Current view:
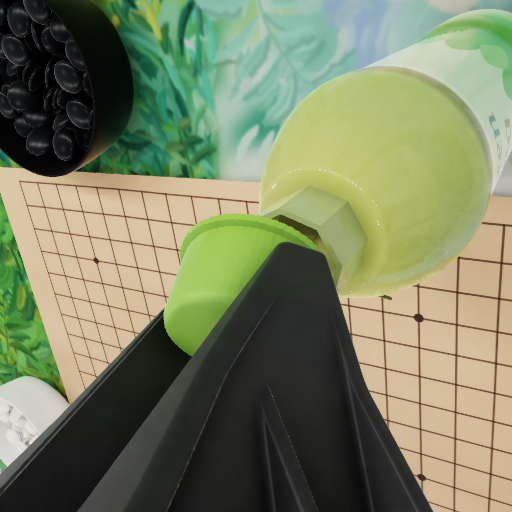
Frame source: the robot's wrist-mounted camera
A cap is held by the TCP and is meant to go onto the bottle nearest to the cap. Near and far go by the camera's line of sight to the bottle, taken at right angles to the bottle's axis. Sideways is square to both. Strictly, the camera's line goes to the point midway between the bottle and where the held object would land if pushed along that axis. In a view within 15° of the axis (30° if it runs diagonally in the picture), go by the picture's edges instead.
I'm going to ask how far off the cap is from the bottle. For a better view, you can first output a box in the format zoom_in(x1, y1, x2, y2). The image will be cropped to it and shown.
zoom_in(140, 140, 390, 390)
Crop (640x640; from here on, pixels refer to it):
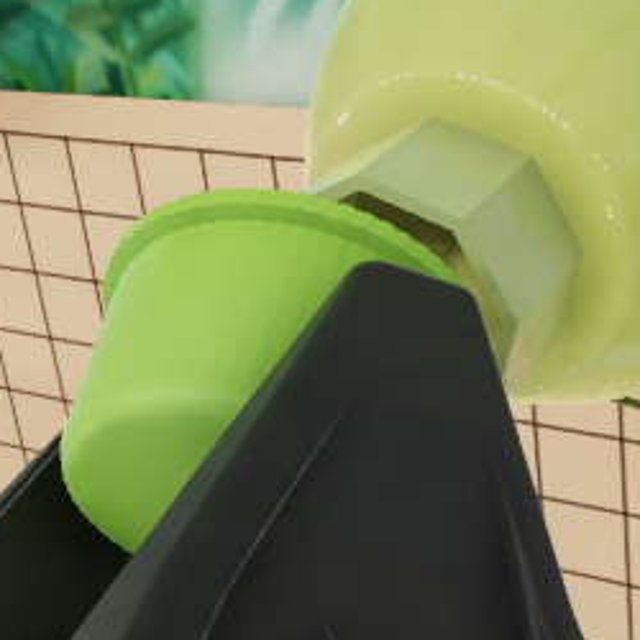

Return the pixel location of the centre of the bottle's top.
[382, 313]

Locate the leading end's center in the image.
[293, 322]

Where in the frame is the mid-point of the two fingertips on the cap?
[256, 353]

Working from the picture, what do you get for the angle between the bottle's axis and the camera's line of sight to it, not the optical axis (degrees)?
39°

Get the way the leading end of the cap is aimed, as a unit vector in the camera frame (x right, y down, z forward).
[0.21, -0.76, 0.61]

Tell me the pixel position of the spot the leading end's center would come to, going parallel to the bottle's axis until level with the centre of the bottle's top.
[349, 274]

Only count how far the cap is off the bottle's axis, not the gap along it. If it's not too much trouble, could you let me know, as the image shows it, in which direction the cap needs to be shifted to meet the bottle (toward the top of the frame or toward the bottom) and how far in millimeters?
Toward the bottom of the frame, 4.6 mm

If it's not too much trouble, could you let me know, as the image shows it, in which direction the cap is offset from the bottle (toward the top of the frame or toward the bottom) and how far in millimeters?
Toward the top of the frame, 4.6 mm

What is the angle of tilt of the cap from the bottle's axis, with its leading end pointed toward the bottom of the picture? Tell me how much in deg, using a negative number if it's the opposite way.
-27

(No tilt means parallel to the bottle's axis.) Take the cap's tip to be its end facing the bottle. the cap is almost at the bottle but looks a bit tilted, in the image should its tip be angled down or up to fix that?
its tip should be angled down.
